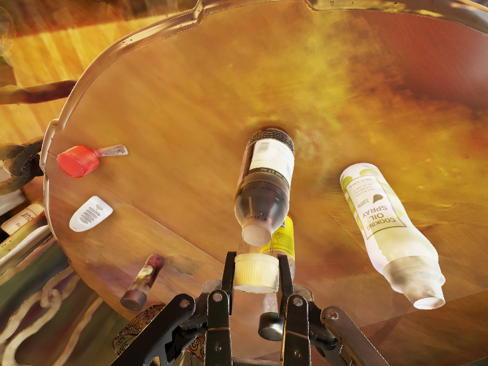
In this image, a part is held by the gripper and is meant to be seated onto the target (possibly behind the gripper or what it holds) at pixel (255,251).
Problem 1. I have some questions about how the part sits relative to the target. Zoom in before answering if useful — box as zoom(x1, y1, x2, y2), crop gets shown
zoom(190, 220, 290, 320)
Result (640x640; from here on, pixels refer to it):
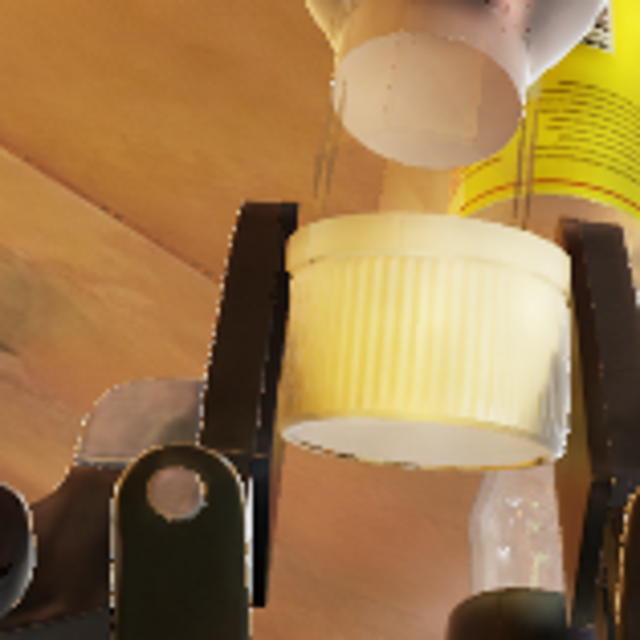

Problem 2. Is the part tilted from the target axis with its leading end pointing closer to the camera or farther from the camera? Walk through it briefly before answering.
If it were straight, the part would be seen about 53° from end-on
It's seen about 74° from end-on
Its back end leans 74 - 53 = 21° farther from the camera, so its leading end points closer to the camera
So: closer

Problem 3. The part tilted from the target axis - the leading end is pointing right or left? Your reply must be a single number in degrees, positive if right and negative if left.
-5

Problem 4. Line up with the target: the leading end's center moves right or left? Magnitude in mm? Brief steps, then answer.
Leading end at (427, 258), target at (419, 203)
Gap along the axis ≈ 8.2 mm
Pushed straight on, it lands at (434, 202)
Its miss has a component of 14.7 px right
Scale that way ≈ 8.29 px/mm
Offset = 14.7 / 8.29 = 1.8 mm
So: left, 1.8 mm

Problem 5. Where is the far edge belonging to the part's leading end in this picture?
(417, 295)

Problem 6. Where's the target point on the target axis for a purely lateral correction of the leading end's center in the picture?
(411, 259)
